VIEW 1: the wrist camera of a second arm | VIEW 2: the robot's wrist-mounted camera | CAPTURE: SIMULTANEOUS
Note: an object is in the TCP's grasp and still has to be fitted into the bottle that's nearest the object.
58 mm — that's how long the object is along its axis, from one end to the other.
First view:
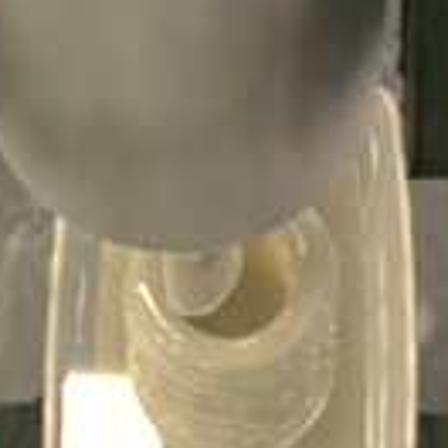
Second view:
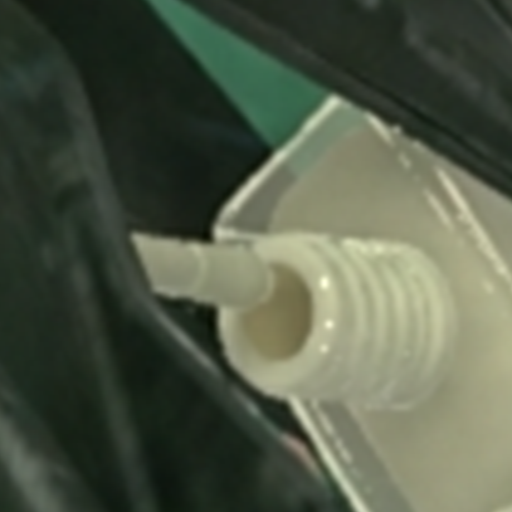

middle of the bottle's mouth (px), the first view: [230, 272]
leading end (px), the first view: [205, 293]
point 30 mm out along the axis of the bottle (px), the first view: [215, 29]
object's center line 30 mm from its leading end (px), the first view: [176, 33]
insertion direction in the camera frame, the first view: [0.00, 0.23, 0.97]
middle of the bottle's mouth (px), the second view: [274, 312]
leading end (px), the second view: [264, 282]
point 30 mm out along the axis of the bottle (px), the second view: [1, 266]
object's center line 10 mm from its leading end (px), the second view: [181, 269]
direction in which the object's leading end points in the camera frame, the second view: [0.57, 0.23, 0.79]
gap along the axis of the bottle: 1.4 mm
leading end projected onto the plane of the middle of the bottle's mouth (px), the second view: [275, 284]
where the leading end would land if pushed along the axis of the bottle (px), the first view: [206, 301]
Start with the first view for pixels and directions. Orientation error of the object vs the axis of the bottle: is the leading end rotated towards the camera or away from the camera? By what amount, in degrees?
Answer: towards, 1°
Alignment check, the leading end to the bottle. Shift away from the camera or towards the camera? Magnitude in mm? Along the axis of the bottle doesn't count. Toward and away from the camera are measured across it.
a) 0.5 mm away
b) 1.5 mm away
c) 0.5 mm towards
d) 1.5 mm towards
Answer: b
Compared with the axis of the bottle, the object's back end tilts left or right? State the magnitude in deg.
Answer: 0°
